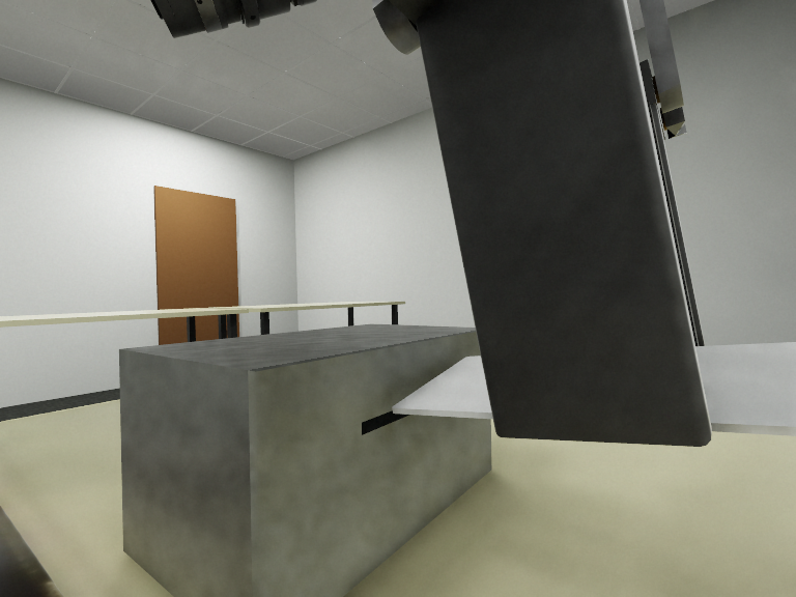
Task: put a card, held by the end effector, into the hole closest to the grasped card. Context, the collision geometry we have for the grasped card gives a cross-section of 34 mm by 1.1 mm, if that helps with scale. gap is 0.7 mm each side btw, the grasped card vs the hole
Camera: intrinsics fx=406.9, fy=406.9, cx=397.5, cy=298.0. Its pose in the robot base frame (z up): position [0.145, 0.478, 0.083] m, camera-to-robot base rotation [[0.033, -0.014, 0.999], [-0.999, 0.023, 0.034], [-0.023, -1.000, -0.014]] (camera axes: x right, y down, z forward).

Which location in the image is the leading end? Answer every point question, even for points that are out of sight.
[434, 380]
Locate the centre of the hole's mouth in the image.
[414, 407]
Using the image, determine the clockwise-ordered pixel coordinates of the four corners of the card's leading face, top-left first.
[390, 408], [466, 356], [467, 360], [391, 413]
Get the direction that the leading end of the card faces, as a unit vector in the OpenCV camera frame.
[-0.79, 0.12, 0.60]
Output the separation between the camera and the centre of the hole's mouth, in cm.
9.5 cm
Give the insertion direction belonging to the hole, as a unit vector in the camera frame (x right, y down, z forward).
[-0.80, 0.01, 0.60]
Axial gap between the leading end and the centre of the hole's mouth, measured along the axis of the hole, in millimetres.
2.8 mm
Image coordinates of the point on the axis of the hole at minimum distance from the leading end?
[424, 409]
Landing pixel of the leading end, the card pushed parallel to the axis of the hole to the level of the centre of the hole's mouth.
[424, 379]
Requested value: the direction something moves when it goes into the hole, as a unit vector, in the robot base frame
[0.57, 0.82, 0.00]
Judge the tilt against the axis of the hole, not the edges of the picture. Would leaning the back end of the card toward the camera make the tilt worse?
Yes
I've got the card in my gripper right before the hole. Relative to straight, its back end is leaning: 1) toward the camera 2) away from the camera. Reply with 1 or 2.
1
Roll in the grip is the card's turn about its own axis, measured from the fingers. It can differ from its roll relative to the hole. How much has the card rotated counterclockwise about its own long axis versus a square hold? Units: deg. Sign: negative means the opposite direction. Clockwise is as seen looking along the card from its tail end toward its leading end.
10
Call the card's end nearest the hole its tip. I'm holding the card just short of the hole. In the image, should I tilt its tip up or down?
Up
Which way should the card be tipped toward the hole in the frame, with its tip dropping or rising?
rising
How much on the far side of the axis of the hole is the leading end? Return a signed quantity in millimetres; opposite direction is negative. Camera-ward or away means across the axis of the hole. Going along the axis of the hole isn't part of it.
2.5
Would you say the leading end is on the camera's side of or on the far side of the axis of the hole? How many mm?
2.5 mm to the far side
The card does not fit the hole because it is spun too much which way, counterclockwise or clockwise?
counterclockwise
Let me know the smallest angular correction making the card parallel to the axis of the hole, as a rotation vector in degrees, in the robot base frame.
[5, -4, 0]
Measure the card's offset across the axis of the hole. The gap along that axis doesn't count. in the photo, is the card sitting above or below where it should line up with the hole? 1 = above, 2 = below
1
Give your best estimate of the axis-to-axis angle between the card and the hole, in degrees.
7
